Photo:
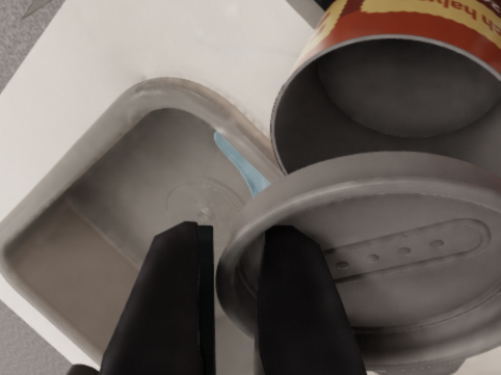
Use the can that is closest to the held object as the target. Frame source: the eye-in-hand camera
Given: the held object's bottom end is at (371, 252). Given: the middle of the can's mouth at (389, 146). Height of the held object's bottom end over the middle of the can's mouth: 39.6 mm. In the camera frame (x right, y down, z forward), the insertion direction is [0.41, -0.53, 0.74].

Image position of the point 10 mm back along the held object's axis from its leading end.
(379, 293)
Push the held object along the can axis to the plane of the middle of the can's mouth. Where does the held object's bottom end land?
(392, 148)
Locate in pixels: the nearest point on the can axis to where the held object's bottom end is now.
(367, 249)
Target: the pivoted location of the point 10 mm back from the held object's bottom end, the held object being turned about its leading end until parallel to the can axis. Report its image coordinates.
(363, 287)
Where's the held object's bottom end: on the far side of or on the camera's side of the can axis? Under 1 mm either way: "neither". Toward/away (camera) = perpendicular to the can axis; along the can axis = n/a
neither
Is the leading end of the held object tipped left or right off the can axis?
left
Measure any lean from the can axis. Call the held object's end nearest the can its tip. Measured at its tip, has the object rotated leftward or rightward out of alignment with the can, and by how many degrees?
Leftward, 18°
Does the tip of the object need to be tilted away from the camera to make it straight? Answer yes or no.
yes
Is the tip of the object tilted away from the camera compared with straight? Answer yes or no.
no
